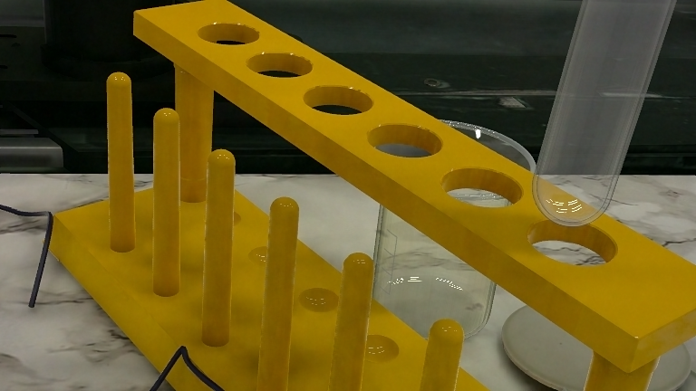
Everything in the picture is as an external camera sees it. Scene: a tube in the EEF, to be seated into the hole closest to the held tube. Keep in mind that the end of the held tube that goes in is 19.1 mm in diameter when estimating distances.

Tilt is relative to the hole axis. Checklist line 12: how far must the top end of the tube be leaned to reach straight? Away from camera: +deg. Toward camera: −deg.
-2°
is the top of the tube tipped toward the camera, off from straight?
no
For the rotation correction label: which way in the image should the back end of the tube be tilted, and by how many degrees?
Left, 3°
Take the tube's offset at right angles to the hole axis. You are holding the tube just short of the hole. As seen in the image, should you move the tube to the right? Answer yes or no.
Yes
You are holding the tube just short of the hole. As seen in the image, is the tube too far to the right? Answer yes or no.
No
